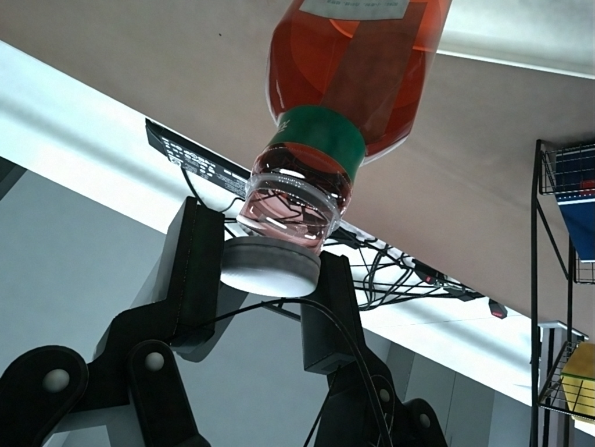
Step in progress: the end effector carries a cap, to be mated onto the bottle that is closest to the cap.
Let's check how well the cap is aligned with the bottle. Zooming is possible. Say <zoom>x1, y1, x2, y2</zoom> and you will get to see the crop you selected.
<zoom>160, 130, 340, 310</zoom>
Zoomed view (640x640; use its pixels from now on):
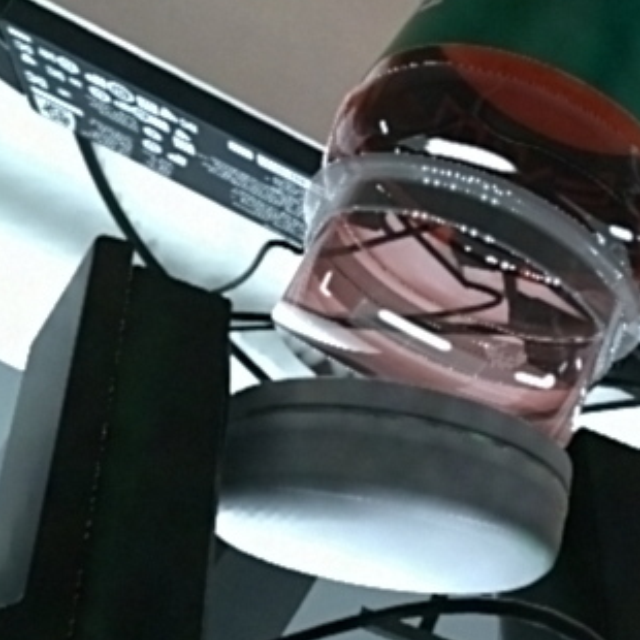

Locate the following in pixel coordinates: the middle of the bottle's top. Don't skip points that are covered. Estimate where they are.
(419, 380)

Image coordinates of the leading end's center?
(394, 447)

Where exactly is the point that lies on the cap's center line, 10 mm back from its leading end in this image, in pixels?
(379, 533)

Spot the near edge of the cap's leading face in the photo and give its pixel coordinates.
(420, 385)

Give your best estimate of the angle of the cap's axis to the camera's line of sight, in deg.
71°

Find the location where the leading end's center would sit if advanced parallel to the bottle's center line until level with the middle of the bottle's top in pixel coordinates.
(415, 400)

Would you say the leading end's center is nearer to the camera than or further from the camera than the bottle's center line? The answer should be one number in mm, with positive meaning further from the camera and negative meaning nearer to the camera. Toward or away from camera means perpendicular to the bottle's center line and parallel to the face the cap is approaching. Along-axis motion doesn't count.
6.5

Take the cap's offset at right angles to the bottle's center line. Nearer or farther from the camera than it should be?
farther

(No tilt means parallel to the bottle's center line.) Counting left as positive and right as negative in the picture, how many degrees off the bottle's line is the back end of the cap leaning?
-14°

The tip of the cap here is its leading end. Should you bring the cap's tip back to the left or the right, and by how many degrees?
The right, 14°
